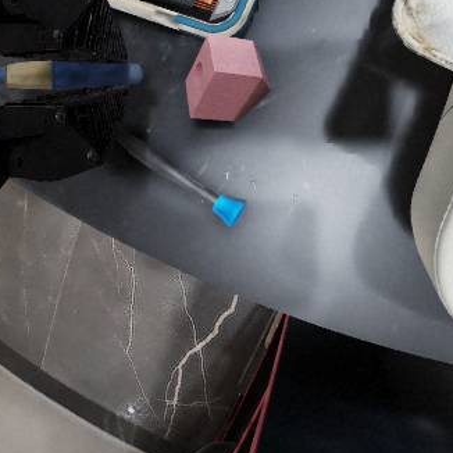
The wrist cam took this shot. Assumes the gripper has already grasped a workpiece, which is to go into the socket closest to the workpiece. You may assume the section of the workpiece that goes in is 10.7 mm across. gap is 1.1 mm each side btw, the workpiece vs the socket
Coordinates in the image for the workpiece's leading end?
[142, 73]
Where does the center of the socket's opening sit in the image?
[198, 75]
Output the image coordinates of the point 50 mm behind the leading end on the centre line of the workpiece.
[39, 75]
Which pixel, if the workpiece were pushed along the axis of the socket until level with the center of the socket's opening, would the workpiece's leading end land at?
[192, 79]
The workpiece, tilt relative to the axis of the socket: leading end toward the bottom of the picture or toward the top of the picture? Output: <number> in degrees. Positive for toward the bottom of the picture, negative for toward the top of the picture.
-6.3
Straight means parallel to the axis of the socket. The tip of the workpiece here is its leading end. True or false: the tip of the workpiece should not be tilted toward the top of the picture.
True
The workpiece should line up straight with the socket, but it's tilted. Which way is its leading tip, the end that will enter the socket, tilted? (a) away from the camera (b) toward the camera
a
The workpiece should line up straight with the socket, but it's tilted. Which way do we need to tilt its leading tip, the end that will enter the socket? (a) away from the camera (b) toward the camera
b
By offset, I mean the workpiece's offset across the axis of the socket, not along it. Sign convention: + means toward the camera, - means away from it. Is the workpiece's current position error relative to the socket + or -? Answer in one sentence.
The error is -.
